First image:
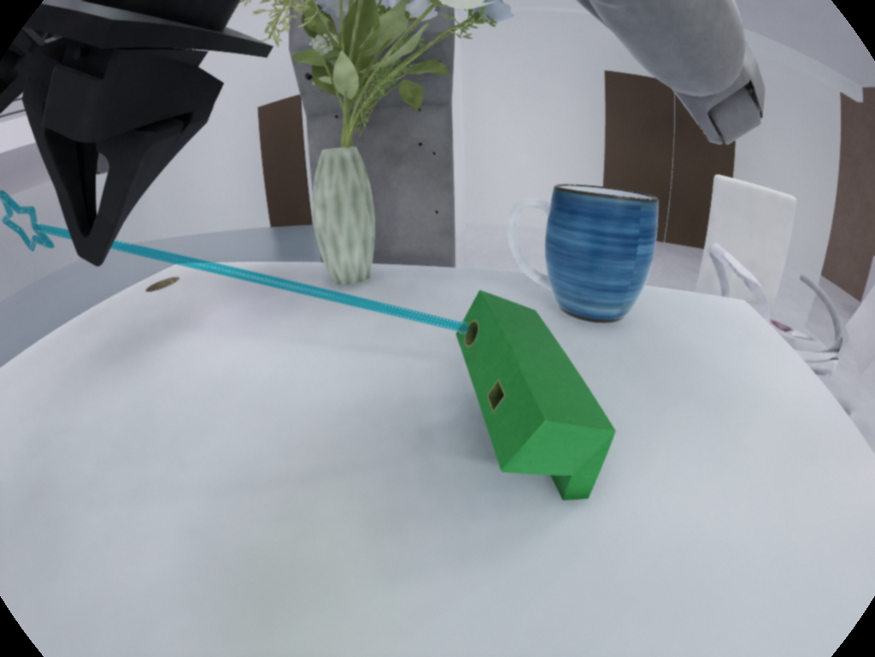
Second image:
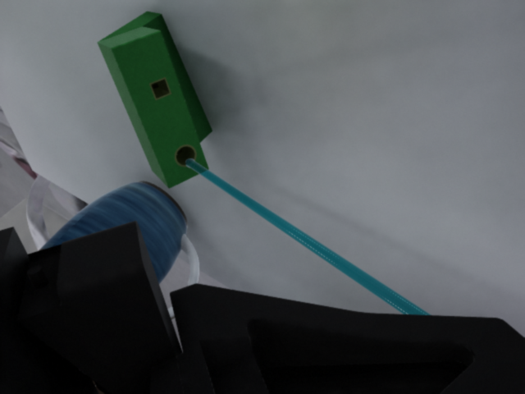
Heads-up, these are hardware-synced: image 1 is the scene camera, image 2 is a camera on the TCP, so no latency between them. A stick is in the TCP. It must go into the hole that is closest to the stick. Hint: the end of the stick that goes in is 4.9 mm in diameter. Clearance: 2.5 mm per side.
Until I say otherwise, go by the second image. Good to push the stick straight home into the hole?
No. Tilt the stick's rear end 3 degrees left, pivoting on its leading end. Move the stick 3.1 mm up in the image. Then push it straight in.
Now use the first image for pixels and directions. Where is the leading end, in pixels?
(467, 328)
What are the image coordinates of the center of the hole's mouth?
(471, 333)
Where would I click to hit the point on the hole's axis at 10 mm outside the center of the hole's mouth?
(449, 326)
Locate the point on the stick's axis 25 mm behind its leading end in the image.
(410, 314)
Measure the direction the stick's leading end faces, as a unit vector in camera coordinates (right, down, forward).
[0.92, 0.22, 0.31]
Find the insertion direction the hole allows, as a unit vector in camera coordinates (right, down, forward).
[0.90, 0.26, 0.34]
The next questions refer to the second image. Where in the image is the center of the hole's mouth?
(185, 155)
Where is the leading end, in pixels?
(188, 161)
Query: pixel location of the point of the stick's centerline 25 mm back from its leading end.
(210, 176)
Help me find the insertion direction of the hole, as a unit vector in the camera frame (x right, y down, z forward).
[-0.49, -0.36, 0.80]
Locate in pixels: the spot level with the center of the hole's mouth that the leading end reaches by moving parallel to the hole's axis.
(187, 161)
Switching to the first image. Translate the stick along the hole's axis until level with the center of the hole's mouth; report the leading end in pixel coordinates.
(469, 329)
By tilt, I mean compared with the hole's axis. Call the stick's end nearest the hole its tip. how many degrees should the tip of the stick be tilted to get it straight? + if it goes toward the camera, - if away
-2°
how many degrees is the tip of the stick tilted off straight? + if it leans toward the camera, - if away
+2°
